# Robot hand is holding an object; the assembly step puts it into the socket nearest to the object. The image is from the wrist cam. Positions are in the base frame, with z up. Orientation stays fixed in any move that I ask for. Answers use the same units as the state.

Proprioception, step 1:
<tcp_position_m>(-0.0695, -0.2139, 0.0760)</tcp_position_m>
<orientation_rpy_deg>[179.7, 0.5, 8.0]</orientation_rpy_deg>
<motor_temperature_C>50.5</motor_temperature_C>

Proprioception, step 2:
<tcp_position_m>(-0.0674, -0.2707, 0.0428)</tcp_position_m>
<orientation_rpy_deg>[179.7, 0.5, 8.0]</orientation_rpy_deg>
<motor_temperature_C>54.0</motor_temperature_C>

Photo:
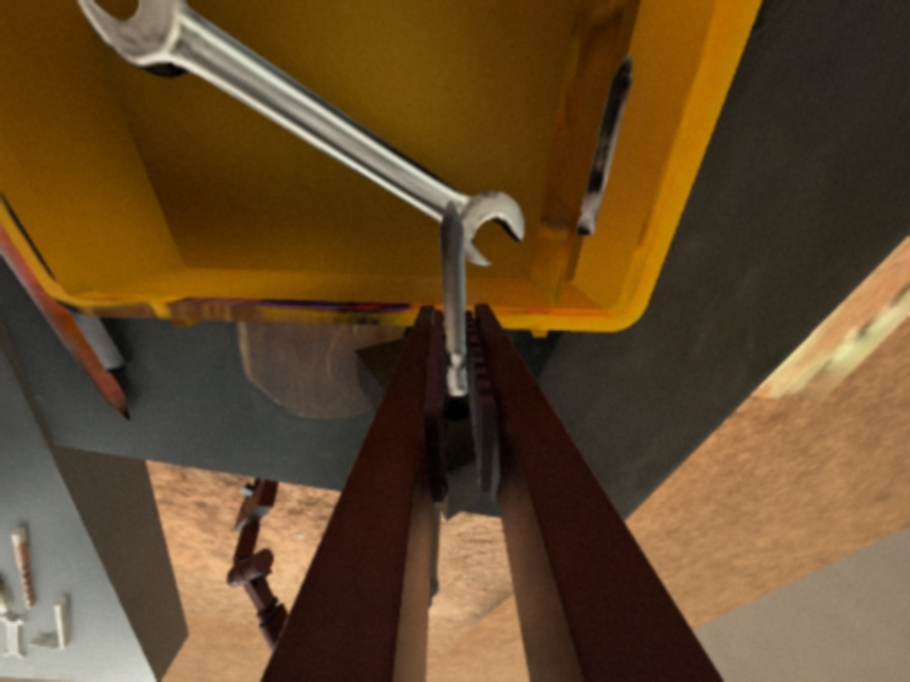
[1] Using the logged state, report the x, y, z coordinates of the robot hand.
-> (-0.0674, -0.2707, 0.0428)

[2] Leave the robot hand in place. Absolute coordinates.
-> (-0.0674, -0.2707, 0.0428)

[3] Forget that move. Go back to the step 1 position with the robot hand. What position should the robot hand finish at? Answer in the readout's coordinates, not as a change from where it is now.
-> (-0.0695, -0.2139, 0.0760)
